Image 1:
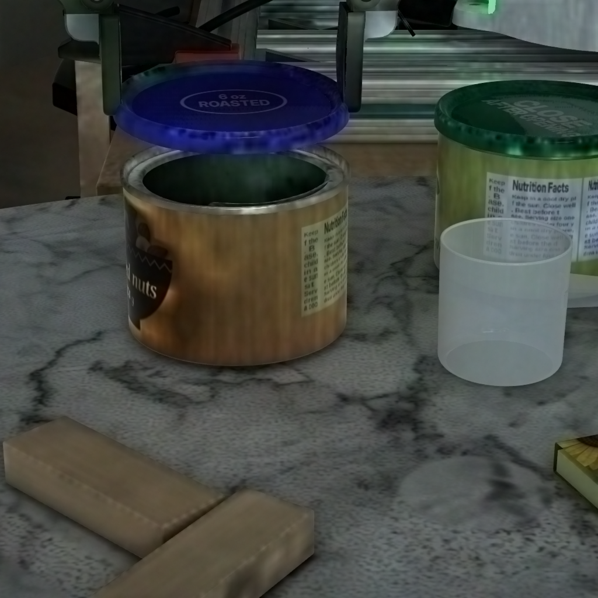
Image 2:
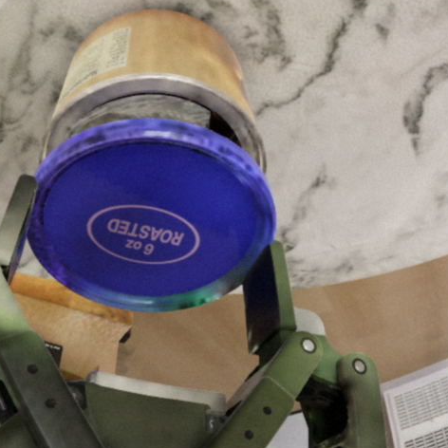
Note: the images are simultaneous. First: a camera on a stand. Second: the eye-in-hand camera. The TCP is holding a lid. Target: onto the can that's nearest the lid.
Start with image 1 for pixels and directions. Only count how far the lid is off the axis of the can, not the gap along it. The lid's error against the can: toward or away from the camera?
Away
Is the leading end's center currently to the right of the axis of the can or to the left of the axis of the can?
Left
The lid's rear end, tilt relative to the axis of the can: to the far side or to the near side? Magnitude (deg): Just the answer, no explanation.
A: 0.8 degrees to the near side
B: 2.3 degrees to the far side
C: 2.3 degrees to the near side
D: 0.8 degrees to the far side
C
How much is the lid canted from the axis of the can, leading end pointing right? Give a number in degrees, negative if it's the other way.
-1.1
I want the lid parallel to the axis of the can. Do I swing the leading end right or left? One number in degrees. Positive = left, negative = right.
-1.1
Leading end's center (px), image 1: (231, 113)
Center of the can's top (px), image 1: (235, 168)
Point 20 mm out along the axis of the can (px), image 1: (234, 116)
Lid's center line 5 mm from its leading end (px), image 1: (231, 100)
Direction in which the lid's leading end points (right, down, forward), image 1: [-0.02, 0.90, 0.43]
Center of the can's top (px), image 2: (152, 177)
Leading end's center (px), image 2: (149, 223)
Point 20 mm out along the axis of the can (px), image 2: (150, 215)
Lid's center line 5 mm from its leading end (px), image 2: (148, 233)
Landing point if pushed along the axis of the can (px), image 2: (151, 185)
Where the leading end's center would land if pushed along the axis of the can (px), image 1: (232, 164)
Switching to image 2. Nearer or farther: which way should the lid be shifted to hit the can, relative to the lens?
Nearer
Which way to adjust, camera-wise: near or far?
Near.
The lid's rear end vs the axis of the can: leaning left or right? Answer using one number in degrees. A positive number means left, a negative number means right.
0.3
